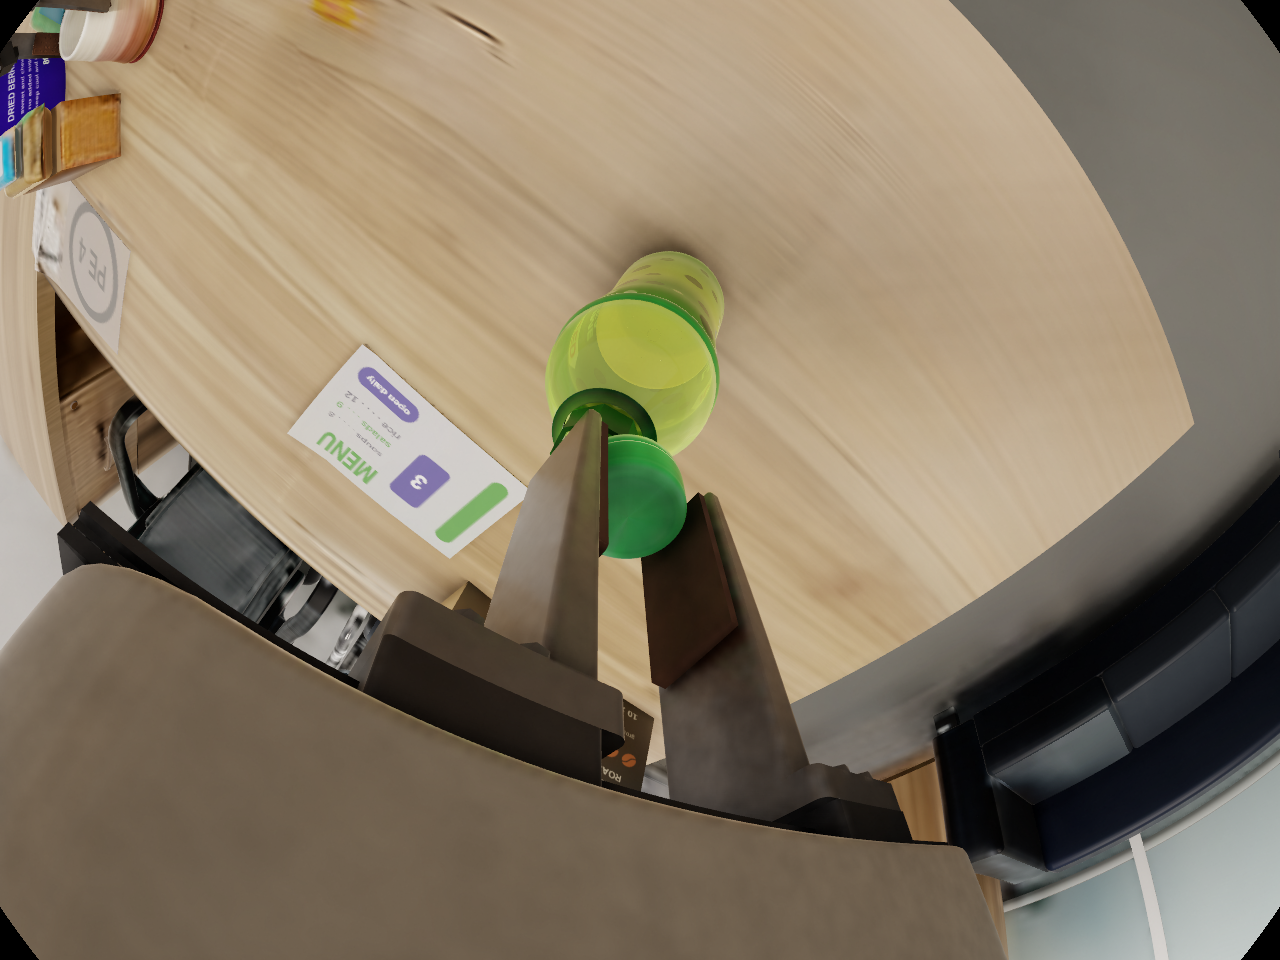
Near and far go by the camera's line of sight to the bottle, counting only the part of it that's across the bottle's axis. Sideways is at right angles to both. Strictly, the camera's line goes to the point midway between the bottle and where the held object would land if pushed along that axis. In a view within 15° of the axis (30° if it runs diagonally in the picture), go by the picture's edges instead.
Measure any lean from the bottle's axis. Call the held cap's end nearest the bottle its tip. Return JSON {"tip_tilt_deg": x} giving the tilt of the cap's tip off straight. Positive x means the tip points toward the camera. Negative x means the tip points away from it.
{"tip_tilt_deg": -5}
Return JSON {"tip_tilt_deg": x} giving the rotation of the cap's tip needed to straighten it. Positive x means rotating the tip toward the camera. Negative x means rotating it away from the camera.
{"tip_tilt_deg": 5}
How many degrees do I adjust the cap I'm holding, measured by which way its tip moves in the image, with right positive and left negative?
12°
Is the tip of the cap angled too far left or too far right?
Too far left
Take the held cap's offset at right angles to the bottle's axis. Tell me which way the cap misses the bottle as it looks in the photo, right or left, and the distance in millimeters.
Right, 10.6 millimeters
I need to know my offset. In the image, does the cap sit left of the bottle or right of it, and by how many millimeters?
Right of it, 10.6 mm
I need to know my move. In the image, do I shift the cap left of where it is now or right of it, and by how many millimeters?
Left of it, 10.6 mm
